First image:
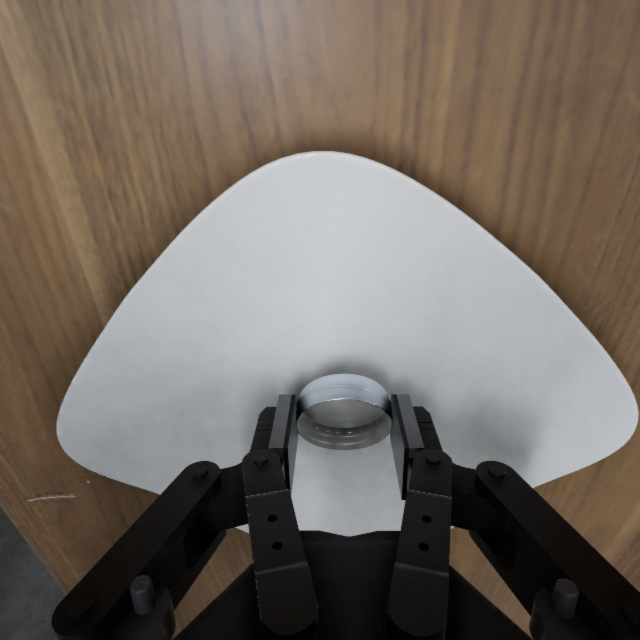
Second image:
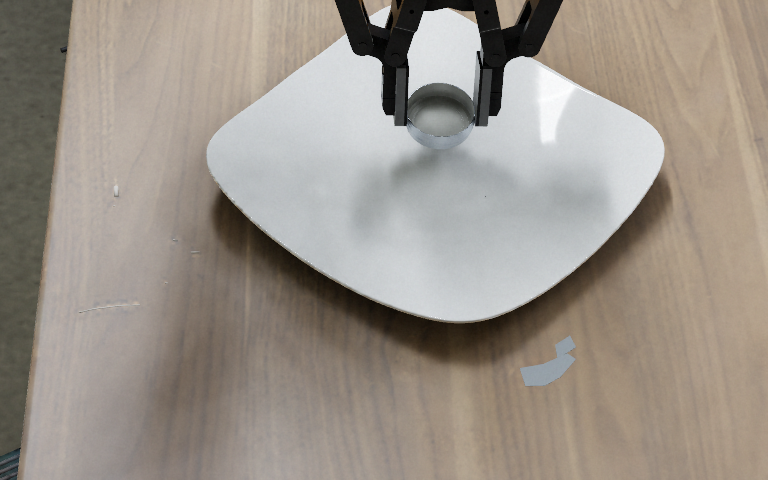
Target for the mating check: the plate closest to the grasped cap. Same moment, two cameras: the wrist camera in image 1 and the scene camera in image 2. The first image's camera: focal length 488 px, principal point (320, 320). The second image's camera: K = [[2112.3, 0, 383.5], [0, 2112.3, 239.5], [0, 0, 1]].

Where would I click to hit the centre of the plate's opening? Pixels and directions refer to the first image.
(340, 419)

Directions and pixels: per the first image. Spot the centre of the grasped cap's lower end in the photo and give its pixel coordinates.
(343, 399)

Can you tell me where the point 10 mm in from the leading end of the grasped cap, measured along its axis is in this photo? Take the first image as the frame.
(343, 420)

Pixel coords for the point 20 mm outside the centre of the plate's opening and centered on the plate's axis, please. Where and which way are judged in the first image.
(341, 455)

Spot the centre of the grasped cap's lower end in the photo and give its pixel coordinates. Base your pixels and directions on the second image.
(438, 124)

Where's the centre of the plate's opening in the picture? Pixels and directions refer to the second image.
(438, 159)

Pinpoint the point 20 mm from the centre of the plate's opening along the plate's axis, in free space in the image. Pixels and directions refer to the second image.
(440, 133)

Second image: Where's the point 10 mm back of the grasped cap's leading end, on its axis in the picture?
(440, 112)

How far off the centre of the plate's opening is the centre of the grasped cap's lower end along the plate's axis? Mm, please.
7.2 mm

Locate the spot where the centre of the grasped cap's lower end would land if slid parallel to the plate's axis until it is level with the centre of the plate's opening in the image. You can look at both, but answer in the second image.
(438, 133)

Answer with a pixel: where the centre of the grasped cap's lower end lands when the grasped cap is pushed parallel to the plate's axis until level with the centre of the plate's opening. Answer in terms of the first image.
(343, 386)

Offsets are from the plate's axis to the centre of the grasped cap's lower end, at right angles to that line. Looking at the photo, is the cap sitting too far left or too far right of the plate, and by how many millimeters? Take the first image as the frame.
Too far right, 1.2 mm

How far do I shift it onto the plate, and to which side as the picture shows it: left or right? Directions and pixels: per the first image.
1.2 mm to the left

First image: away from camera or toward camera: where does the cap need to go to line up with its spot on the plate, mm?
away from camera, 20.9 mm

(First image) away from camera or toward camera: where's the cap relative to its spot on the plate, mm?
toward camera, 20.9 mm

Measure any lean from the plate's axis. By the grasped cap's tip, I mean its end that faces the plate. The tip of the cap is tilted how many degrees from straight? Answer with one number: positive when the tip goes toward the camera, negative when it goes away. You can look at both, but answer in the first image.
+9°

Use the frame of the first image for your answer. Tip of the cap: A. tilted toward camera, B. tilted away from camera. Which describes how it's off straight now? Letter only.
A
